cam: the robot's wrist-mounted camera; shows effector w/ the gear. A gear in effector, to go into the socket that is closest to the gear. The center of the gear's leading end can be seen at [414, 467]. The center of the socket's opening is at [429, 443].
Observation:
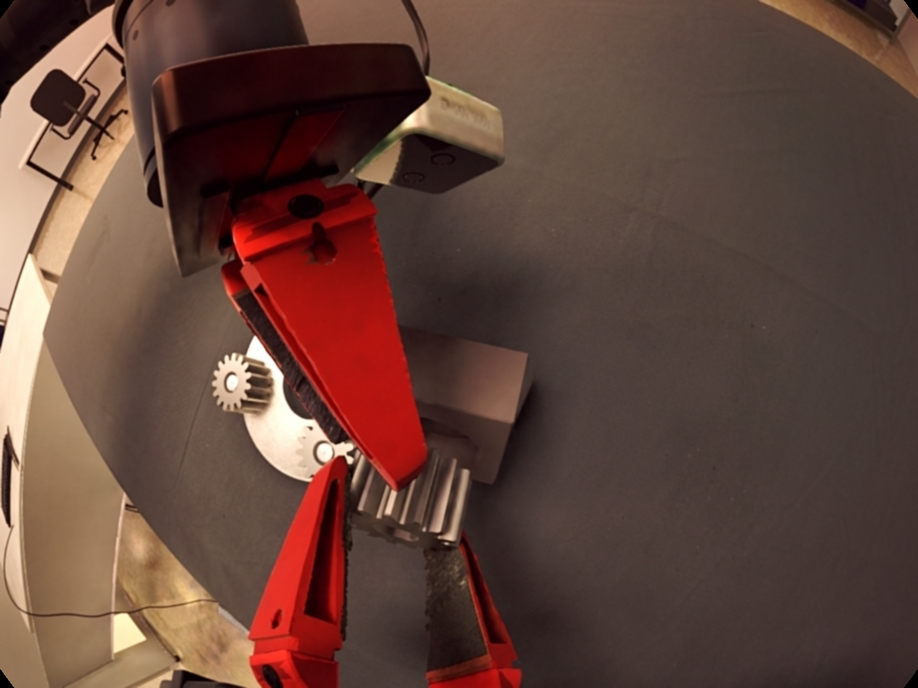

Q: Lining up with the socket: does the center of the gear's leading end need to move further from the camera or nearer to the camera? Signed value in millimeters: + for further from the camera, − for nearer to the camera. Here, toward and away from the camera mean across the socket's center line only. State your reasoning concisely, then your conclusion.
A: Leading end at [414, 467], socket at [429, 443]
Gap along the axis ≈ 19.6 mm
Pushed straight in, it lands at [430, 421]
Its miss has a component of 20.4 px nearer to the camera
Scale that way ≈ 1.01 px/mm
Offset = 20.4 / 1.01 = 20.2 mm
=> 20.2
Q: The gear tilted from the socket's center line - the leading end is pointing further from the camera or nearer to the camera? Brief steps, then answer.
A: Leading end at [414, 467]
20 mm back along its center line: [399, 519]
If it were straight, that would be at [395, 518]
The difference has a component of 0.7 px nearer to the camera
At about 0.53 px/mm, that's 0.7 / 0.53 = 1.3 mm
Its tail end leans asin(1.3 / 20) = 4° that way, so its leading end points further from the camera
=> further
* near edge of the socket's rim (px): [437, 421]
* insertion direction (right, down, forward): [0.26, -0.74, 0.62]
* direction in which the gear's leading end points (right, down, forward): [0.19, -0.72, 0.66]
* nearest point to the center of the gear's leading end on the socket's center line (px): [415, 484]
